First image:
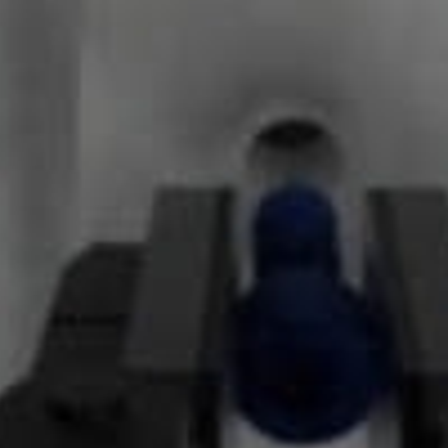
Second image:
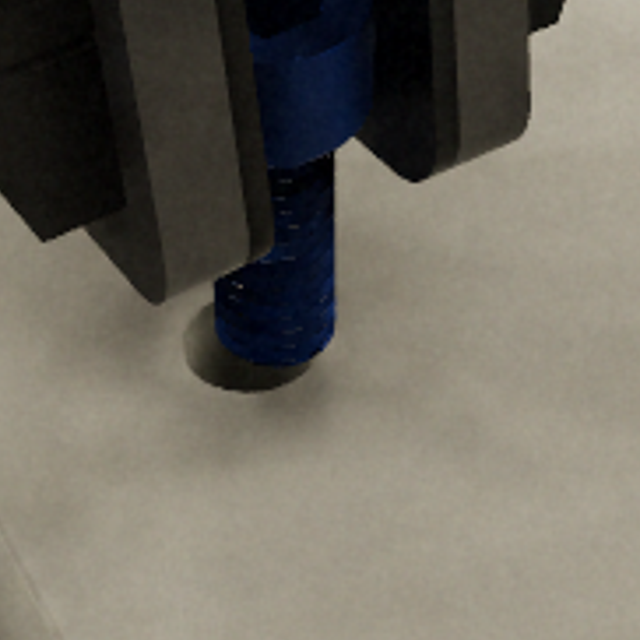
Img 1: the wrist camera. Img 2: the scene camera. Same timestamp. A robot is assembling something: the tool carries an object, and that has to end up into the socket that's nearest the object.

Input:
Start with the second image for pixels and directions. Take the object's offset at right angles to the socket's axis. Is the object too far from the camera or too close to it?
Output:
Too close to the camera, by 3.3 mm.

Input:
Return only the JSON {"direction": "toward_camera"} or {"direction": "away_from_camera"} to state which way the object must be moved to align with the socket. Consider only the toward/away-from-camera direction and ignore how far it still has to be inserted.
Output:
{"direction": "away_from_camera"}

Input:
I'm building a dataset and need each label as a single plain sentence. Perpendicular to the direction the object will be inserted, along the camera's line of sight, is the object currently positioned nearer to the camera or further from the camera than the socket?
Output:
It is positioned nearer to the camera.

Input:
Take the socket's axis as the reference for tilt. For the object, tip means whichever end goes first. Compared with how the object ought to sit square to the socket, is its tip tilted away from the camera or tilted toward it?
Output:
Away from the camera

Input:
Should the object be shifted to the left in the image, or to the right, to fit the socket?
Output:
It should be shifted to the left.
